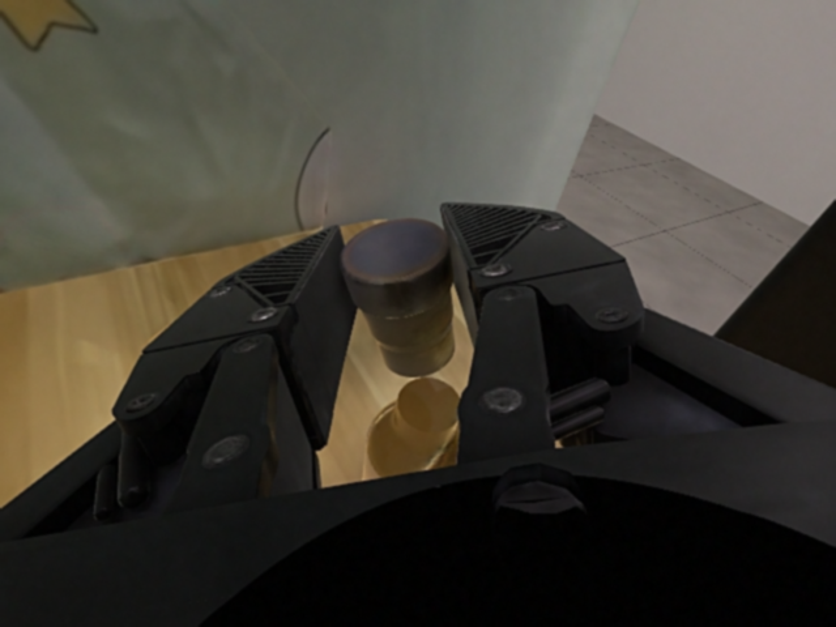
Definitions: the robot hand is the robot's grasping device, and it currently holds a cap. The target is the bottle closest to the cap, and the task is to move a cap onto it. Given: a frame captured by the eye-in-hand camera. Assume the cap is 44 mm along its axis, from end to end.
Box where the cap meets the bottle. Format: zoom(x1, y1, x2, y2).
zoom(220, 160, 520, 460)
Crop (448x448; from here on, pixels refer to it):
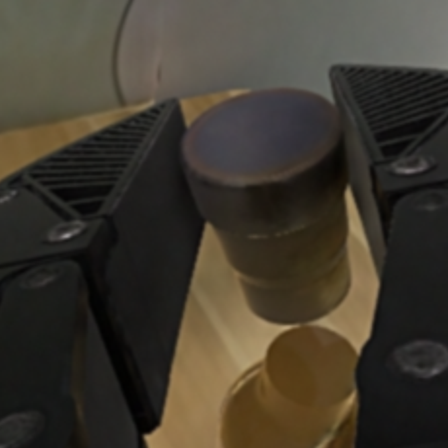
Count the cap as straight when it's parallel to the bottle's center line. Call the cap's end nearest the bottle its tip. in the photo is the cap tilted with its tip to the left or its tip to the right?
right
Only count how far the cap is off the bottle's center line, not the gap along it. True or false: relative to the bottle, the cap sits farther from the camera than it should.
True
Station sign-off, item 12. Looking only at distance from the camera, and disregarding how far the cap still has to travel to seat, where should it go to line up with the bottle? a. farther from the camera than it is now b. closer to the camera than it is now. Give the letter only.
b
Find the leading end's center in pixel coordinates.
x=296, y=282
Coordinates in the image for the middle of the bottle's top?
x=313, y=364
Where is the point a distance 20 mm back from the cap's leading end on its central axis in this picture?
x=280, y=222
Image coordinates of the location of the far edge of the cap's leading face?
x=306, y=243
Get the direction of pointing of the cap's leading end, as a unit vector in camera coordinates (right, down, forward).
[0.18, 0.72, 0.67]
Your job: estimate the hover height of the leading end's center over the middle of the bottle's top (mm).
20.8
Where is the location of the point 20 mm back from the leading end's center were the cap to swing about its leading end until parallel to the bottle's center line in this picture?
x=309, y=223
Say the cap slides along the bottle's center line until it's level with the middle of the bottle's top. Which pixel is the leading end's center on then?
x=285, y=334
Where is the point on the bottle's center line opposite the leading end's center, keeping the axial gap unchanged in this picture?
x=327, y=313
